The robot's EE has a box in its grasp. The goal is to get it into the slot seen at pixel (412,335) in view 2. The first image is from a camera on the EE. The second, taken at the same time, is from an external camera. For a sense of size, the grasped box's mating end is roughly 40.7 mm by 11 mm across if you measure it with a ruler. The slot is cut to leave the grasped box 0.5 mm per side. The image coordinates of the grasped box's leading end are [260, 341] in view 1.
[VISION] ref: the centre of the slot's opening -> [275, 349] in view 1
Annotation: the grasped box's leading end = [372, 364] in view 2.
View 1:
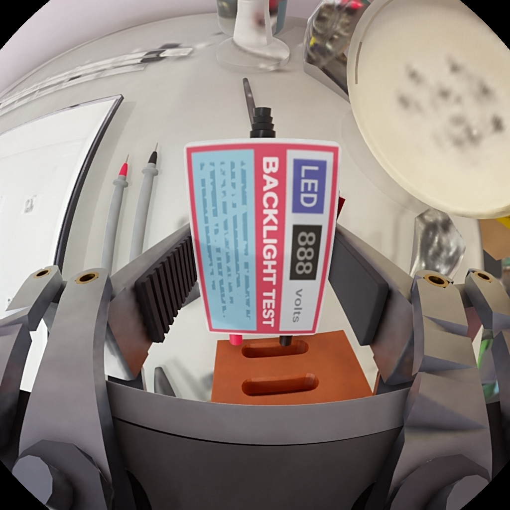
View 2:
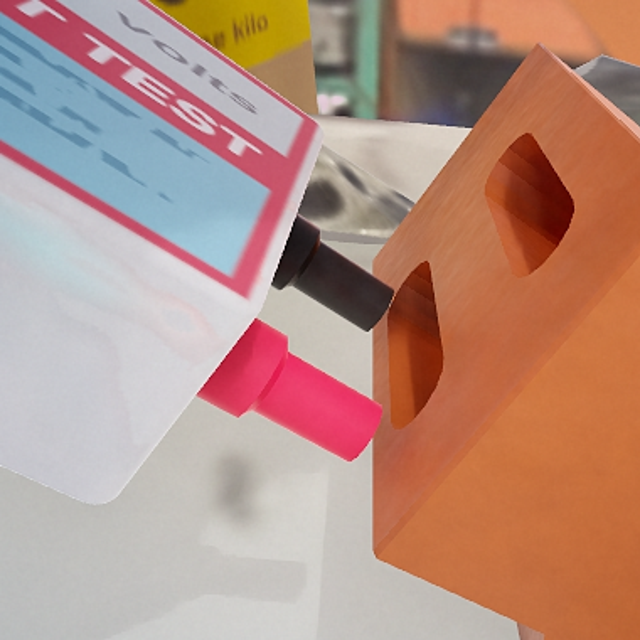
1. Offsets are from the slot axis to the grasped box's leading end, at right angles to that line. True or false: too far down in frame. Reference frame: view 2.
True
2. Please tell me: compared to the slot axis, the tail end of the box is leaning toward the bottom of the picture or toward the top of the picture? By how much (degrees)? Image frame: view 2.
1 degree up
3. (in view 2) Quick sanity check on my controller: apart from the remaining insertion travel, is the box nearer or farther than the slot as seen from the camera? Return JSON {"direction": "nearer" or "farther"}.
{"direction": "nearer"}
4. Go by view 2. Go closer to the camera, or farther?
Farther.
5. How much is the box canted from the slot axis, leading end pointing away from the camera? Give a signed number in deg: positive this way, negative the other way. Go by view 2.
-1
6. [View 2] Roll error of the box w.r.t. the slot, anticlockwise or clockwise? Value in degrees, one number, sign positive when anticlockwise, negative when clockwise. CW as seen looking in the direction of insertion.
-5
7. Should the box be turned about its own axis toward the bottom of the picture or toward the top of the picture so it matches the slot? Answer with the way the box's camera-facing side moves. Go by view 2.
up
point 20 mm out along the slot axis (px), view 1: [276, 326]
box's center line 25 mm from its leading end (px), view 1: [260, 310]
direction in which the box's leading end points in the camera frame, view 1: [0.01, 0.90, 0.44]
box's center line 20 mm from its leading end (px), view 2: [240, 286]
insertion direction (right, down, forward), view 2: [0.76, 0.49, 0.42]
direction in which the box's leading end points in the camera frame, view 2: [0.76, 0.51, 0.41]
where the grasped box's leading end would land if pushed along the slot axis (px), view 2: [401, 381]
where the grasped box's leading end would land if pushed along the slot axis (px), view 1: [260, 346]
